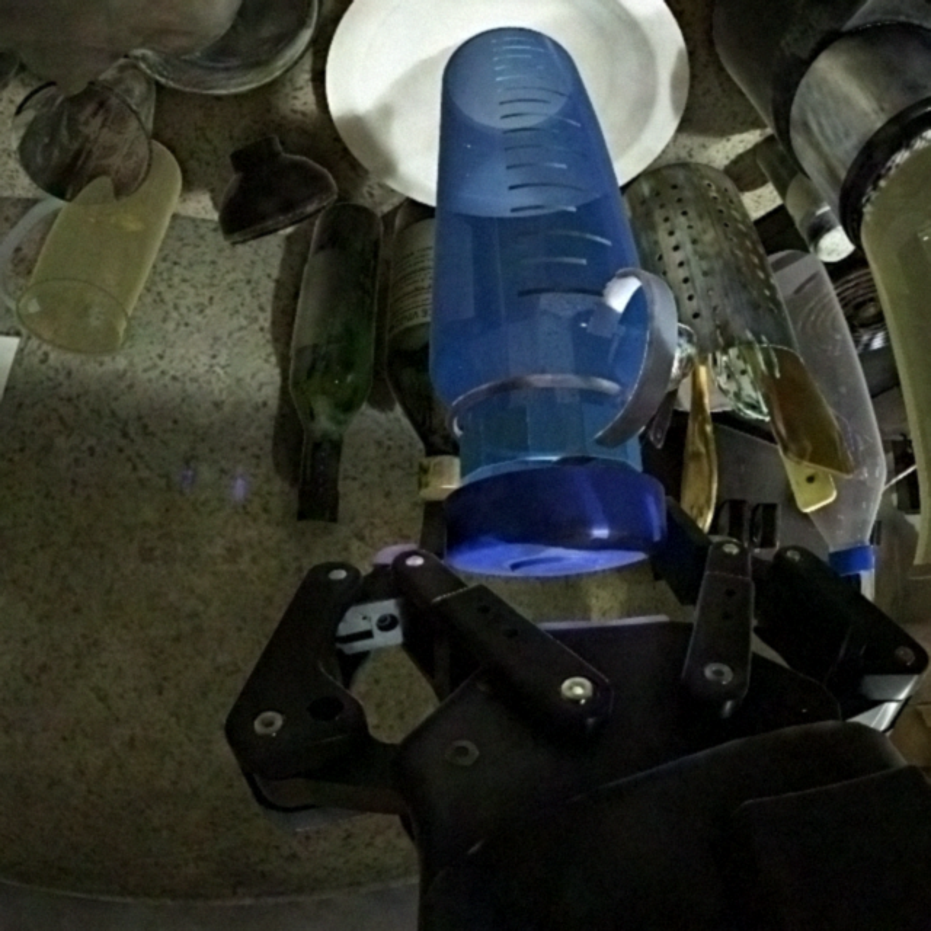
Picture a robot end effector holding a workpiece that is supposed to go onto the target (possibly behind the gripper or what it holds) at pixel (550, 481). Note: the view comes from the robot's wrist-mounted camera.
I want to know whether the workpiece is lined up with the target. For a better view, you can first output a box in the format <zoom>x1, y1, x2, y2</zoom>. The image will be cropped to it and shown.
<zoom>380, 310, 750, 680</zoom>
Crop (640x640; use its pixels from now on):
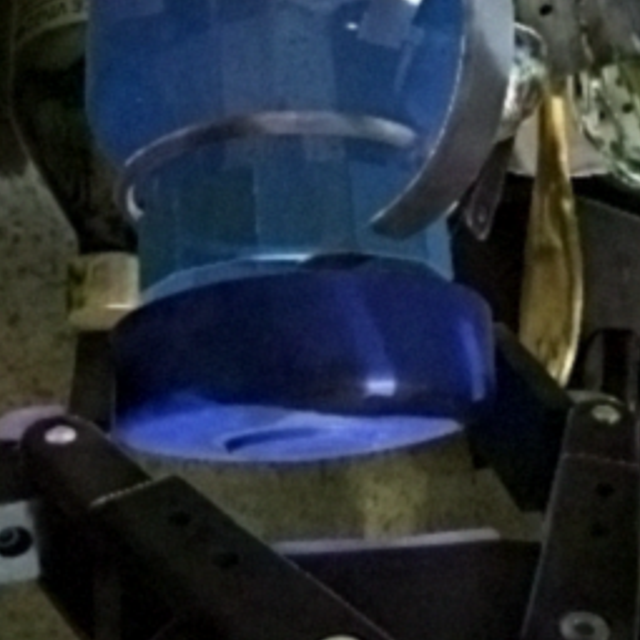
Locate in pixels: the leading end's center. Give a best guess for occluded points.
(301, 330)
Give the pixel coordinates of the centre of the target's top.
(294, 296)
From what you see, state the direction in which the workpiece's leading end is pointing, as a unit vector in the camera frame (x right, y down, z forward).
[0.00, -0.94, 0.35]
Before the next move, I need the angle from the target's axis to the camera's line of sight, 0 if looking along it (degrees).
76°
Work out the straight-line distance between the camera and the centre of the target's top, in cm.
17.8 cm
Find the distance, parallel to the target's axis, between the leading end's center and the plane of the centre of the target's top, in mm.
10 mm
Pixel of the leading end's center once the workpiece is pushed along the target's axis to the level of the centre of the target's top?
(298, 278)
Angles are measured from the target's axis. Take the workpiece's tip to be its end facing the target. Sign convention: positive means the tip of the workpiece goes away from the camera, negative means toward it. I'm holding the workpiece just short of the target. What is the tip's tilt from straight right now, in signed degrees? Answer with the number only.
5
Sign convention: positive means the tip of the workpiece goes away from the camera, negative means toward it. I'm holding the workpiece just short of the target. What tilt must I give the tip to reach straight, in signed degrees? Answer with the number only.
-5
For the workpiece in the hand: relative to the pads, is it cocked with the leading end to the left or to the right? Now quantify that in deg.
0°
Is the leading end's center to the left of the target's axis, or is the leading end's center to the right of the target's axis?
right
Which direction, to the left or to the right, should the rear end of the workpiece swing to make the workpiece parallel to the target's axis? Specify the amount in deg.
0°
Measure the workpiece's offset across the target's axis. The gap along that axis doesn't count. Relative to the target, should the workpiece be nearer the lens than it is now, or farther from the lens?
Farther
